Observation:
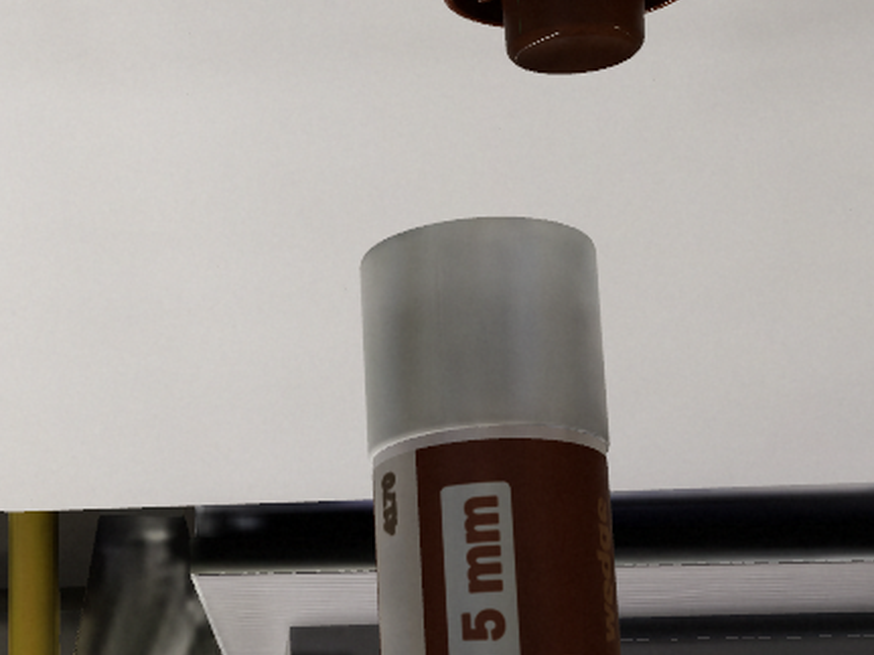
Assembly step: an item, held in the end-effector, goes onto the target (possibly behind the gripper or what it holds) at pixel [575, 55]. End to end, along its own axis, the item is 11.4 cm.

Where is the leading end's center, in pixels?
(476, 256)
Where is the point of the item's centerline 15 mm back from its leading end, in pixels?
(487, 445)
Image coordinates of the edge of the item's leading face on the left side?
(359, 266)
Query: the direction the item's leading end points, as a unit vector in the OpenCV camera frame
[-0.01, -0.97, 0.24]
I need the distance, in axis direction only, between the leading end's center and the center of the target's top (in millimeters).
13
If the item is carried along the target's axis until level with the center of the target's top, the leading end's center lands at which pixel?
(469, 92)
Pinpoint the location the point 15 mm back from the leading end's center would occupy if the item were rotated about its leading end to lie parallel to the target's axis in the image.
(484, 449)
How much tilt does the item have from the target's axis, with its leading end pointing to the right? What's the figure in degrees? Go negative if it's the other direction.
-1
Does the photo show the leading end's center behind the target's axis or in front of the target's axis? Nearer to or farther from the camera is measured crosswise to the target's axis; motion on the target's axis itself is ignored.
behind
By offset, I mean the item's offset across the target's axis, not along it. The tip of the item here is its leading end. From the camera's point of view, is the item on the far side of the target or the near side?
The far side
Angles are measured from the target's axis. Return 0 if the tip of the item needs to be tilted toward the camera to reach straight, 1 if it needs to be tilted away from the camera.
0
